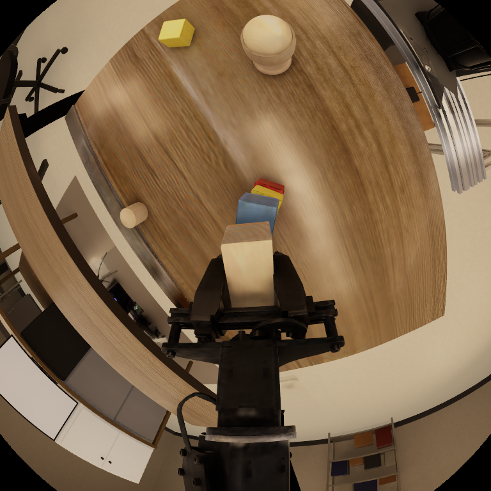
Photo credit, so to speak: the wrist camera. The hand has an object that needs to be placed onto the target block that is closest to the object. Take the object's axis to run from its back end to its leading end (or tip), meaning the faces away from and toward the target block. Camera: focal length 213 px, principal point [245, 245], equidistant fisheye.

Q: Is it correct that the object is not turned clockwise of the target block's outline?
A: Yes
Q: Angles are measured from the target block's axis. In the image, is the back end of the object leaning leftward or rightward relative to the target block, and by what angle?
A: Rightward, 8°
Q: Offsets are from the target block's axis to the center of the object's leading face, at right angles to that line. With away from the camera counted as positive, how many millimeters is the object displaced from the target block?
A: 8.3 mm
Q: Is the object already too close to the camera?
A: No
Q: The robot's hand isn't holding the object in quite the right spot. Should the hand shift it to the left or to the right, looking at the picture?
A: It should shift it to the left.
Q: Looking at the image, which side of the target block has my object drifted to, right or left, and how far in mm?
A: Right, 4.9 mm
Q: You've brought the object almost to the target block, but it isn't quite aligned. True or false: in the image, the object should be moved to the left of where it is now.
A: True
